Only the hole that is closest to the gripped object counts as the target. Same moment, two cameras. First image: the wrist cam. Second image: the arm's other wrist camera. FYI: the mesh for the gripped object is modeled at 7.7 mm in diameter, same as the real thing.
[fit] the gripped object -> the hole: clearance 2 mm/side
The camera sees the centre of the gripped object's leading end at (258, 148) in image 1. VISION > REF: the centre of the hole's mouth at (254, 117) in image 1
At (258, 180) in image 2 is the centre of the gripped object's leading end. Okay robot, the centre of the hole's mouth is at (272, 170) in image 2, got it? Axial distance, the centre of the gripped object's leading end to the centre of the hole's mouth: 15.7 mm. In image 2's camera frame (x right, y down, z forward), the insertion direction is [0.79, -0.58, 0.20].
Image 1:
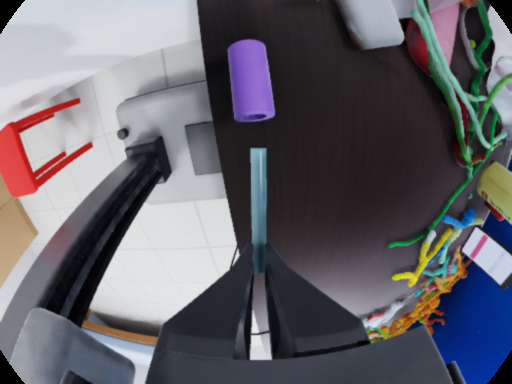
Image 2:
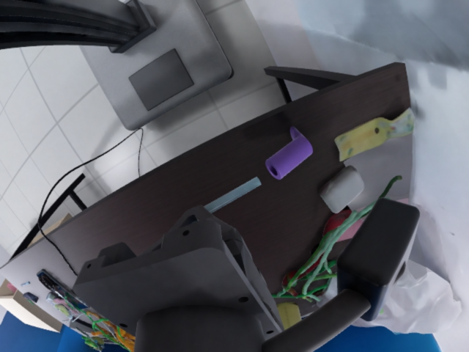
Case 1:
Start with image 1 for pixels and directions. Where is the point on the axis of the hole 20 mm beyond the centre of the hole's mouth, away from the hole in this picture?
(259, 156)
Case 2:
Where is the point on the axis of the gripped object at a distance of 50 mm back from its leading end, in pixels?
(259, 243)
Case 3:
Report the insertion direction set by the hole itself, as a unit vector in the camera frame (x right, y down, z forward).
[-0.11, -0.99, -0.13]
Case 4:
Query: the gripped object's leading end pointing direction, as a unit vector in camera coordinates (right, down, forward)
[-0.01, -0.98, -0.20]
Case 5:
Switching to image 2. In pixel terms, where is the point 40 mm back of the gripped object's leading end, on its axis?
(216, 204)
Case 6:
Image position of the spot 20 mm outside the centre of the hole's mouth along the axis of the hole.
(254, 184)
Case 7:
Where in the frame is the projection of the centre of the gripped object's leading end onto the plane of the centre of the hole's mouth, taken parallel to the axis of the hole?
(272, 170)
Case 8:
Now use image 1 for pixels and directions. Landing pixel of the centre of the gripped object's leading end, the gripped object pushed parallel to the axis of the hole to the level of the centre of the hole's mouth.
(254, 117)
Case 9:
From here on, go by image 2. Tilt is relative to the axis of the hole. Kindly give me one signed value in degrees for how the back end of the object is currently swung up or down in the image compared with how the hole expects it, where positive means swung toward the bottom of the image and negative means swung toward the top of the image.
-7°
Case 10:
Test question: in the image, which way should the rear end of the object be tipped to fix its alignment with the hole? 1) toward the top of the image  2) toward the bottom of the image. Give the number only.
2
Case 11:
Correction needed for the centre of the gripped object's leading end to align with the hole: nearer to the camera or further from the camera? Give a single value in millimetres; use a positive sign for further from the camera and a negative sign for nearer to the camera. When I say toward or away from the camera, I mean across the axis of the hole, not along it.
0
